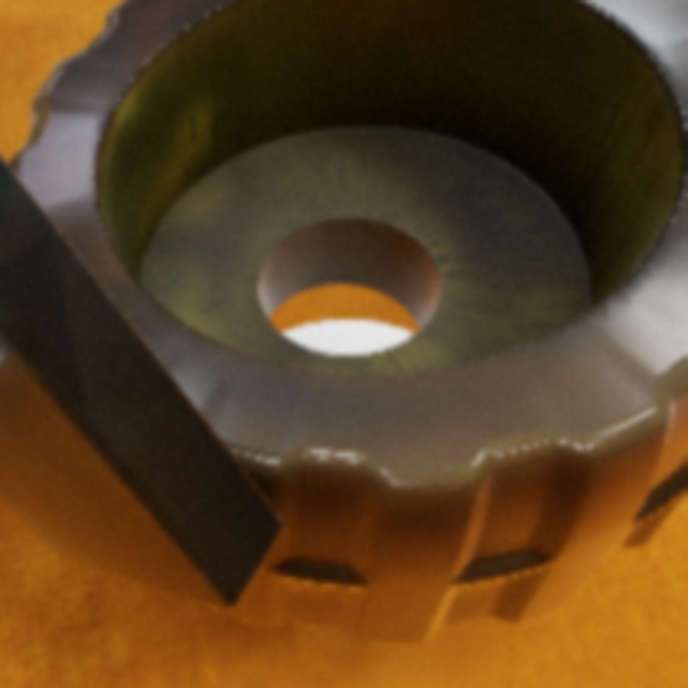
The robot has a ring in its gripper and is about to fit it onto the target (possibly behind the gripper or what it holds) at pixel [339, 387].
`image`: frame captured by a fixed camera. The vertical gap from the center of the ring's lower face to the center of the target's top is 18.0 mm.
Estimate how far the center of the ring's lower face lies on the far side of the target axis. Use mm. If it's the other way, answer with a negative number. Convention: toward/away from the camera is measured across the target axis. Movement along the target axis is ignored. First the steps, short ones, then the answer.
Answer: Bottom at (338, 351), target at (339, 387)
Gap along the axis ≈ 18.0 mm
Pushed straight on, it lands at (341, 436)
Its miss has a component of 48.4 px towards the camera
Scale that way ≈ 7.31 px/mm
Offset = 48.4 / 7.31 = 6.6 mm
Answer: -6.6
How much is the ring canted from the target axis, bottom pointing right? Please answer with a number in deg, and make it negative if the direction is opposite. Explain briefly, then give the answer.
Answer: Bottom at (338, 351)
30 mm back along its center line: (361, 160)
If it were straight, that would be at (332, 147)
The difference has a component of 28.7 px right
At about 13.92 px/mm, that's 28.7 / 13.92 = 2.1 mm
Its top leans asin(2.1 / 30) = 4° that way, so its bottom points left
Answer: -4
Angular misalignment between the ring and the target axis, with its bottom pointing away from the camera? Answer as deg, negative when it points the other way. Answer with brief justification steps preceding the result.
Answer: Bottom at (338, 351)
30 mm back along its center line: (361, 160)
If it were straight, that would be at (332, 147)
The difference has a component of 15.2 px towards the camera
At about 9.28 px/mm, that's 15.2 / 9.28 = 1.6 mm
Its top leans asin(1.6 / 30) = 3° that way, so its bottom points away from the camera
Answer: 3
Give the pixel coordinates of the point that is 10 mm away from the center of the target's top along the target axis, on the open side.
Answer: (338, 341)
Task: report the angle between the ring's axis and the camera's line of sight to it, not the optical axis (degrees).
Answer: 30 degrees
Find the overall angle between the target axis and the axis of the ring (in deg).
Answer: 5 degrees
